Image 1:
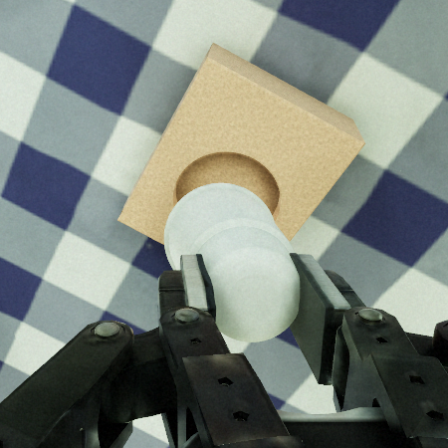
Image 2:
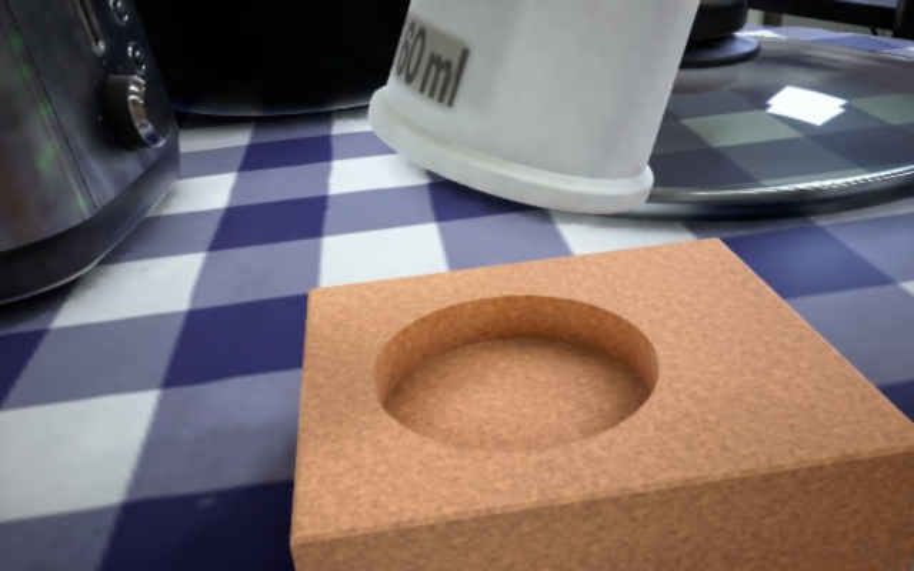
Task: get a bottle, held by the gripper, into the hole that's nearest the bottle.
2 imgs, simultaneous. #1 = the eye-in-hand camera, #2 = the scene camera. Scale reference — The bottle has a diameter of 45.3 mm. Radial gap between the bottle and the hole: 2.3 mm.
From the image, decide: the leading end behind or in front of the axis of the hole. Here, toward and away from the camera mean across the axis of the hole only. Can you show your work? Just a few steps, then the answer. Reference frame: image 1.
Image 1: leading end at [219, 237], hole at [225, 201]
Image 2: leading end at [508, 153], hole at [513, 361]
Let g be the gap along the axis, d the offset away from image 1's camera, and s the offset to the right in image 1
s ≈ -1.0 mm
In image 1 it looks 14.9 mm out along the axis: 0.44 g + 0.9 d = 14.9
In image 2 it looks 32.6 mm out along the axis: 0.85 g - 0.29 d - 0.44 s = 32.6
Solving: g = 37.3 mm, d = -1.7 mm
Answer: in front
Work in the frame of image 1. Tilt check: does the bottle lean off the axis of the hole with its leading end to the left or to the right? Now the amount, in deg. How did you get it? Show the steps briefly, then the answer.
Leading end at [219, 237]
50 mm back along its center line: [241, 275]
If it were straight, that would be at [210, 314]
The difference has a component of 26.1 px to the right
At about 3.16 px/mm, that's 26.1 / 3.16 = 8.3 mm
Its rear end leans asin(8.3 / 50) = 10° that way, so its leading end points to the left
Answer: left, 10°
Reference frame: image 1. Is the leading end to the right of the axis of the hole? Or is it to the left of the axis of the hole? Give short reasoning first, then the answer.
Leading end at [219, 237], hole at [225, 201]
Gap along the axis ≈ 37.3 mm
Pushed straight in, it lands at [224, 197]
Its miss has a component of 2.1 px to the left
Scale that way ≈ 2.16 px/mm
Offset = 2.1 / 2.16 = 1.0 mm
Answer: left
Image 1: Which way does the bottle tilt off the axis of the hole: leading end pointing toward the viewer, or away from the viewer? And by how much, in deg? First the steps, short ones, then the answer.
Leading end at [219, 237]
50 mm back along its center line: [241, 275]
If it were straight, that would be at [210, 314]
The difference has a component of 37.0 px toward the viewer
At about 2.55 px/mm, that's 37.0 / 2.55 = 14.5 mm
Its rear end leans asin(14.5 / 50) = 17° that way, so its leading end points away from the viewer
Answer: away, 17°
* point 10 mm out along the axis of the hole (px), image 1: [224, 211]
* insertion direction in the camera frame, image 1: [0.18, -0.44, 0.88]
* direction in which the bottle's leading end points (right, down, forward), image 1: [0.00, -0.17, 0.99]
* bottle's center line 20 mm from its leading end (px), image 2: [546, 26]
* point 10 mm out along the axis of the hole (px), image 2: [510, 311]
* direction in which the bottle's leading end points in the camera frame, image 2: [-0.26, 0.87, 0.42]
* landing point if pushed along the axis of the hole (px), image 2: [518, 355]
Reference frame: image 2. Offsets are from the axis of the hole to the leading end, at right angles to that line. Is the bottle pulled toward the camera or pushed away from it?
pushed
